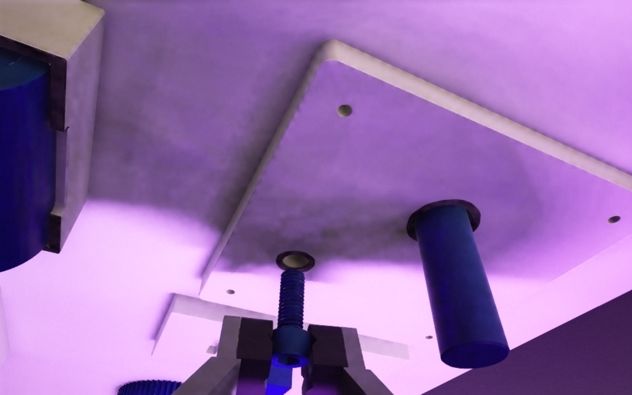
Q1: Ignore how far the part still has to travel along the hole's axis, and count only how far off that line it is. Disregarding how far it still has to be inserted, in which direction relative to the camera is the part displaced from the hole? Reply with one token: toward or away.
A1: away
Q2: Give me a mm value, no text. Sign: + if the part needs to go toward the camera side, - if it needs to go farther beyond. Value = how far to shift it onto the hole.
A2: 1.5
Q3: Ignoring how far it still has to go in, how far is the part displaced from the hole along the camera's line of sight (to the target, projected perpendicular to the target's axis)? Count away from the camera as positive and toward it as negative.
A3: +1.5 mm
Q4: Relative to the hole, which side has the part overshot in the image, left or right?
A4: Left
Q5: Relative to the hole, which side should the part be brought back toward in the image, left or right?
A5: Right
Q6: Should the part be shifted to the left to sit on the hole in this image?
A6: No
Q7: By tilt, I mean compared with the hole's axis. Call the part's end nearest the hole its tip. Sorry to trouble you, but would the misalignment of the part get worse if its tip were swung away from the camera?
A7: No
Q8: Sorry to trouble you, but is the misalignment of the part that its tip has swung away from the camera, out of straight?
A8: No
